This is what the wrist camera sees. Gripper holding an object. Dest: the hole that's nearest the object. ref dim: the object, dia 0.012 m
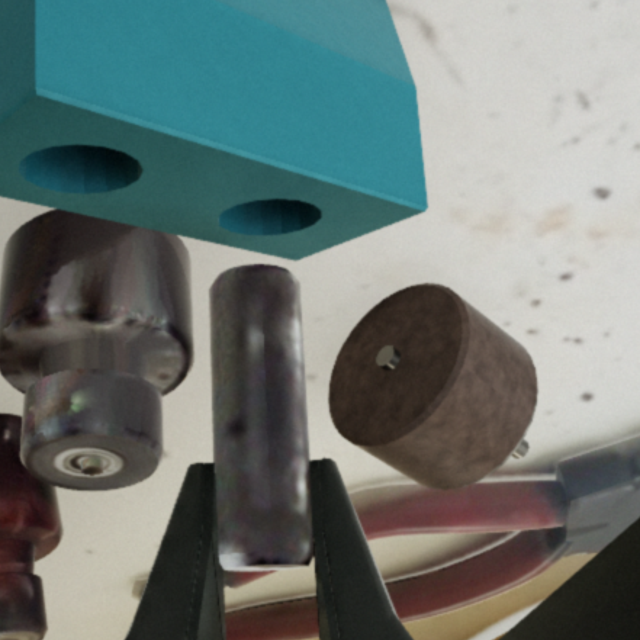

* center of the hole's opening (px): (269, 218)
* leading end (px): (254, 278)
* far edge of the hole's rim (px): (270, 235)
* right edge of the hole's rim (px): (322, 215)
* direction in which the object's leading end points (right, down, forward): [-0.04, -0.95, 0.31]
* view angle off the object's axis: 69°
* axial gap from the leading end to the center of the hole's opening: 8.2 mm
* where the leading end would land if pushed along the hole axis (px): (251, 220)
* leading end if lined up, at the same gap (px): (273, 276)

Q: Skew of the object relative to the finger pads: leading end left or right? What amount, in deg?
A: 1° right

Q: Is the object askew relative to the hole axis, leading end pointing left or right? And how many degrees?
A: 1° right

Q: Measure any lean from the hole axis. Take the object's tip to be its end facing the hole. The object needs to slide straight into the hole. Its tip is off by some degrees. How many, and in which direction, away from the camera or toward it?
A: 5 degrees, away from the camera.

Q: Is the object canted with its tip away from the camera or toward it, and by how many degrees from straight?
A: Tip away from the camera, 5°
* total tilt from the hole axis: 5°
